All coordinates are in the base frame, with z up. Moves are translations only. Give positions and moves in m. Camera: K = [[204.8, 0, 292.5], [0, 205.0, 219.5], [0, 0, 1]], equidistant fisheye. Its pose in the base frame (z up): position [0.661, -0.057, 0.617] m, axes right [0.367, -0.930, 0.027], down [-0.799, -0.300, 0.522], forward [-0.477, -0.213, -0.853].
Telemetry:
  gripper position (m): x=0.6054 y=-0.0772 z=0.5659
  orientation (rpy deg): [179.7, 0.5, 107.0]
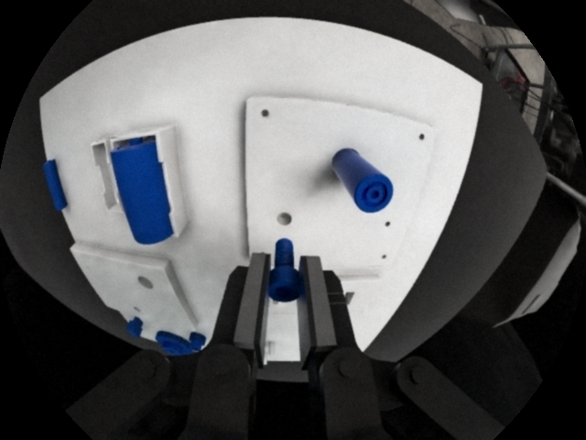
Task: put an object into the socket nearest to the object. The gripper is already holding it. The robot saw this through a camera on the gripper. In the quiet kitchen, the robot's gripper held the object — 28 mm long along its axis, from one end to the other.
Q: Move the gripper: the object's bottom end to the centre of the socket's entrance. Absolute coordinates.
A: x=0.6006 y=-0.0786 z=0.5344
